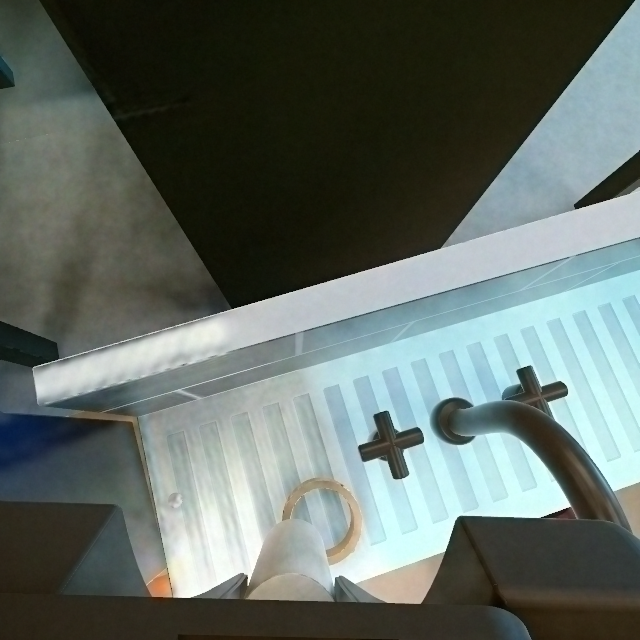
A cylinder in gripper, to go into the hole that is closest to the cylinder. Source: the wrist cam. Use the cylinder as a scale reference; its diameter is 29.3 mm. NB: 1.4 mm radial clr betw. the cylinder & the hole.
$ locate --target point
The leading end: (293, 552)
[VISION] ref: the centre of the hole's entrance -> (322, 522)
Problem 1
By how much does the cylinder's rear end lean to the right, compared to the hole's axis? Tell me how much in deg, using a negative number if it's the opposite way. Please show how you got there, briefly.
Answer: Leading end at (293, 552)
50 mm back along its center line: (291, 587)
If it were straight, that would be at (292, 589)
The difference has a component of 1.6 px to the left
At about 2.82 px/mm, that's 1.6 / 2.82 = 0.6 mm
Its rear end leans asin(0.6 / 50) = 1° that way, so its leading end points to the right
So: -1
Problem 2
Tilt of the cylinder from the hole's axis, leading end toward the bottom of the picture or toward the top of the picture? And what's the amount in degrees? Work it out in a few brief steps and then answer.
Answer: Leading end at (293, 552)
50 mm back along its center line: (291, 587)
If it were straight, that would be at (292, 589)
The difference has a component of 1.8 px toward the top of the picture
At about 3.17 px/mm, that's 1.8 / 3.17 = 0.6 mm
Its rear end leans asin(0.6 / 50) = 1° that way, so its leading end points toward the bottom of the picture
So: down, 1°
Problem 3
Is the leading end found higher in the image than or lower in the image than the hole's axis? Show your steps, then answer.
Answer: Leading end at (293, 552), hole at (322, 522)
Gap along the axis ≈ 14.6 mm
Pushed straight in, it lands at (293, 544)
Its miss has a component of 22.1 px toward the bottom of the picture
Scale that way ≈ 2.18 px/mm
Offset = 22.1 / 2.18 = 10.1 mm
So: lower
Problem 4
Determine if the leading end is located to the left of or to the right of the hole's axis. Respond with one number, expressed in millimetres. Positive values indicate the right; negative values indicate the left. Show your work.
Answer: Leading end at (293, 552), hole at (322, 522)
Gap along the axis ≈ 14.6 mm
Pushed straight in, it lands at (293, 544)
Its miss has a component of 28.9 px to the left
Scale that way ≈ 1.99 px/mm
Offset = 28.9 / 1.99 = 14.5 mm
So: -14.5
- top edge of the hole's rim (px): (322, 488)
